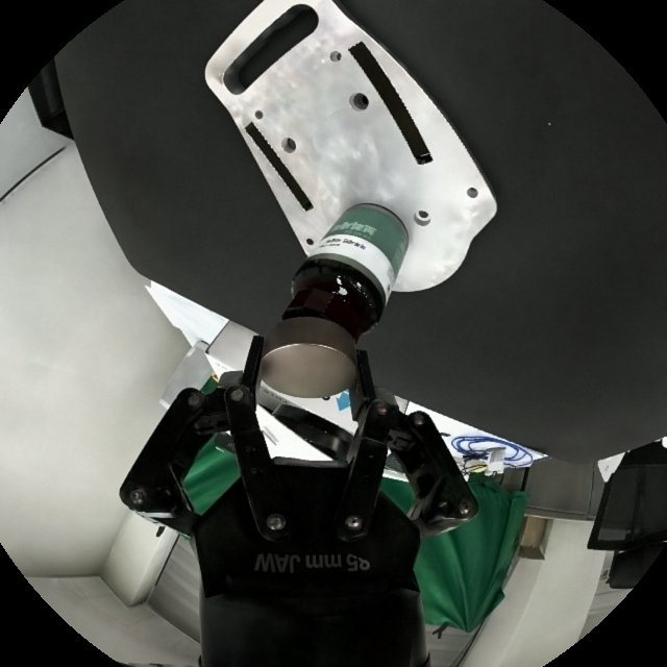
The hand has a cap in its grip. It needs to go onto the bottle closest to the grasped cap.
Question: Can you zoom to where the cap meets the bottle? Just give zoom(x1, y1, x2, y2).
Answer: zoom(260, 260, 410, 410)
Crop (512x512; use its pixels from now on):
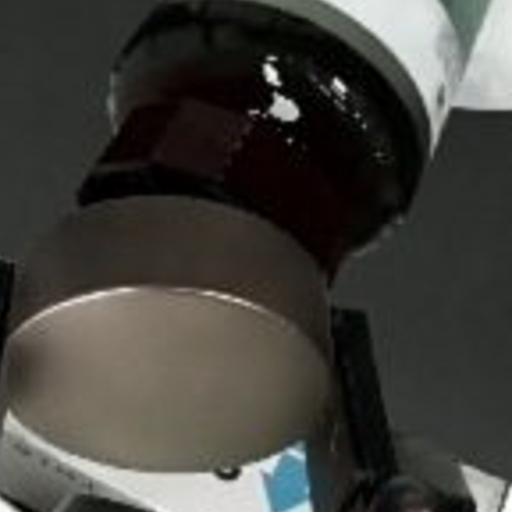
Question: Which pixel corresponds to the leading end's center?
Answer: (168, 307)
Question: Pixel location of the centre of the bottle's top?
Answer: (194, 255)
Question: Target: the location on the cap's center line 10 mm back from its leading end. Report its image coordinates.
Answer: (165, 355)
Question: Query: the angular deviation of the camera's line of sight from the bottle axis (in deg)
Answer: 61
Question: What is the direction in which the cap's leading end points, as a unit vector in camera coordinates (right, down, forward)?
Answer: [-0.01, -0.75, 0.66]
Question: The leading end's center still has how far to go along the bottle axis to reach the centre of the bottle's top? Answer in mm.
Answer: 11.9 mm
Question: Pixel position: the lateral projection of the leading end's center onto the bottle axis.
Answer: (165, 308)
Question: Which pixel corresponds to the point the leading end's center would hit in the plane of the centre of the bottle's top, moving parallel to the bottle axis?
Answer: (197, 253)
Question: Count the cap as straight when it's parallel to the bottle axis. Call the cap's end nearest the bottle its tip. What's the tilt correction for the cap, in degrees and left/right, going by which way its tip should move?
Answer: 20° right
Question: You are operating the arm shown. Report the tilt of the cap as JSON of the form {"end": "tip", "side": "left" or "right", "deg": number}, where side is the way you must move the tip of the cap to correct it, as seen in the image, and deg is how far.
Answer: {"end": "tip", "side": "right", "deg": 20}
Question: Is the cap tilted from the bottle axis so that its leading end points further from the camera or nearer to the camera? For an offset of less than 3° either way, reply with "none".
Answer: further
